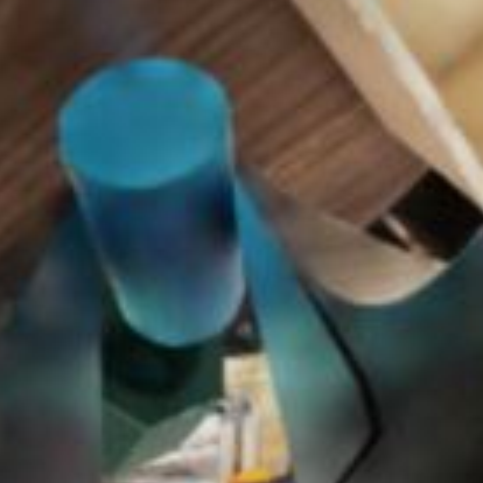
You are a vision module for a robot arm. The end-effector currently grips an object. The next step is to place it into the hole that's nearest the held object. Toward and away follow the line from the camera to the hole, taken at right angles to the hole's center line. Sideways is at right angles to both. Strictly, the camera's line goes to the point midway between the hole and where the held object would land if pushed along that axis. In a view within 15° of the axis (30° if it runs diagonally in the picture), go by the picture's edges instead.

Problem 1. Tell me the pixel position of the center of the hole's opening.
(148, 344)

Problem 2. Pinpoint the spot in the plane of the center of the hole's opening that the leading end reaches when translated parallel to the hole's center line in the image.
(148, 346)

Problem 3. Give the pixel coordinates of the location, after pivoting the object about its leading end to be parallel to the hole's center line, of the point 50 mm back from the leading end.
(262, 146)

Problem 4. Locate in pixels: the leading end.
(181, 289)

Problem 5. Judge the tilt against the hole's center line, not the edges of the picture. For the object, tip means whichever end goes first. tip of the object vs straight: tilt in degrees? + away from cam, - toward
+14.3°

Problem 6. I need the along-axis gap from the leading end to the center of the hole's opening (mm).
29.6 mm

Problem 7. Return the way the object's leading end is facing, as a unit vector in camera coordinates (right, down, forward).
[0.10, 0.56, 0.82]

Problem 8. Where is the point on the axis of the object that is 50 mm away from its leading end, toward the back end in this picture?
(150, 153)

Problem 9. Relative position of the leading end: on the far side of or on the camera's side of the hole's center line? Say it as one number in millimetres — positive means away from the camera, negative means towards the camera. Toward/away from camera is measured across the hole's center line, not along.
-0.8

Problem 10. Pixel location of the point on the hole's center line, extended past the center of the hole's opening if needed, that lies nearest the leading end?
(181, 286)

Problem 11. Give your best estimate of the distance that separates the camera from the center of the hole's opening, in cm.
19.3 cm

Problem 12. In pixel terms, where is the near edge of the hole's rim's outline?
(123, 387)

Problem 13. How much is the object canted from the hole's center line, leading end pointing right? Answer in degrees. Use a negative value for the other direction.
19.4
